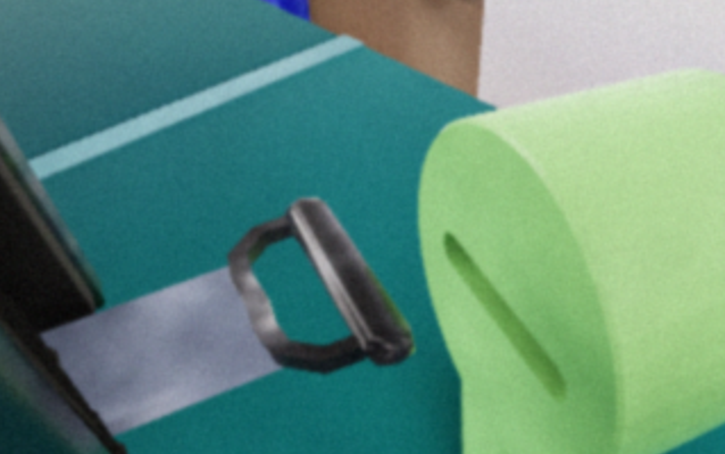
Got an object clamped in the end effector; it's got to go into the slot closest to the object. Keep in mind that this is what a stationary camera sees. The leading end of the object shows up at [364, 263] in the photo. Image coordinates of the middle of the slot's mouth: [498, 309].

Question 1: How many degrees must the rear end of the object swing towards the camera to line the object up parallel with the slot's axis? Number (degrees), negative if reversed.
+6
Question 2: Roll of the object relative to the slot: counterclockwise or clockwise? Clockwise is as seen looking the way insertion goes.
Counterclockwise
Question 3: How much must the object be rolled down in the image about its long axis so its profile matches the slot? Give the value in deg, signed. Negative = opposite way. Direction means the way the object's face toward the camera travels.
+4
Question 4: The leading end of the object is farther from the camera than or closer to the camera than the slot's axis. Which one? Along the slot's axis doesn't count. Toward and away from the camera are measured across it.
Closer
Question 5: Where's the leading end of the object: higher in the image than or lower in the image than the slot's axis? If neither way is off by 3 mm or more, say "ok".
Higher
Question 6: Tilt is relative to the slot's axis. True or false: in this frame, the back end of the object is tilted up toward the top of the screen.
False
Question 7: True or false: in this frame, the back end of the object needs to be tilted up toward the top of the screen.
True
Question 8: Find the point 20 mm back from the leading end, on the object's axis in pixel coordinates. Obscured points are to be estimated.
[166, 347]
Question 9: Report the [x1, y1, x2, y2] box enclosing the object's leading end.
[320, 194, 422, 351]
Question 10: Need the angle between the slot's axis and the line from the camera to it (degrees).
66°
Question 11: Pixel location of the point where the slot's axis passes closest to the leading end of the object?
[374, 353]
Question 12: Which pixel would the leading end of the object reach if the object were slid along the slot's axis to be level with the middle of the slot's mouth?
[501, 222]
